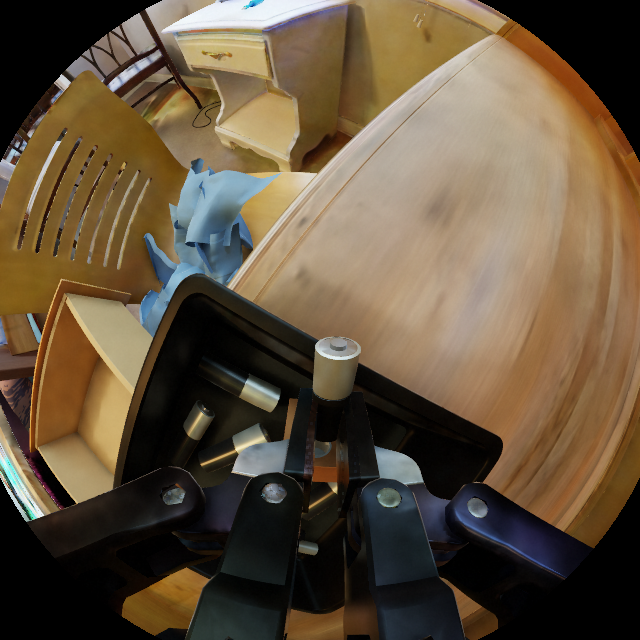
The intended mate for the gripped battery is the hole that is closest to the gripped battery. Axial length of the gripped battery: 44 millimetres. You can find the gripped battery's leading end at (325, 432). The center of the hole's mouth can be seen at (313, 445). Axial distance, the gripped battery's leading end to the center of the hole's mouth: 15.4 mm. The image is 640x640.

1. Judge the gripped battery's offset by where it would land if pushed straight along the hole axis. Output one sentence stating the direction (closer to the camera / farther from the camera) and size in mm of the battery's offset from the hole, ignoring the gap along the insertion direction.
The battery is 1.9 mm closer to the camera.
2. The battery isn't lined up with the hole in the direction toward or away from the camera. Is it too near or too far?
Too near
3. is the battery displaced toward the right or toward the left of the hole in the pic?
toward the right
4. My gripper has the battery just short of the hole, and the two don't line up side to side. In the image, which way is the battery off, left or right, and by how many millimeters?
Right, 4.3 mm
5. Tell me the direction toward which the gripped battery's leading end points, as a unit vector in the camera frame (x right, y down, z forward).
[-0.06, 0.84, 0.55]
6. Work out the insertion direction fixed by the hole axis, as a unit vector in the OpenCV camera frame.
[-0.07, 0.84, 0.54]
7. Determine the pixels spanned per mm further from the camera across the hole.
2.0
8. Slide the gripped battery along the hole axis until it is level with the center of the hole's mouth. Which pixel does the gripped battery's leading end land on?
(322, 450)
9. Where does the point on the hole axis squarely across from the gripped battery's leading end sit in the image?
(315, 427)
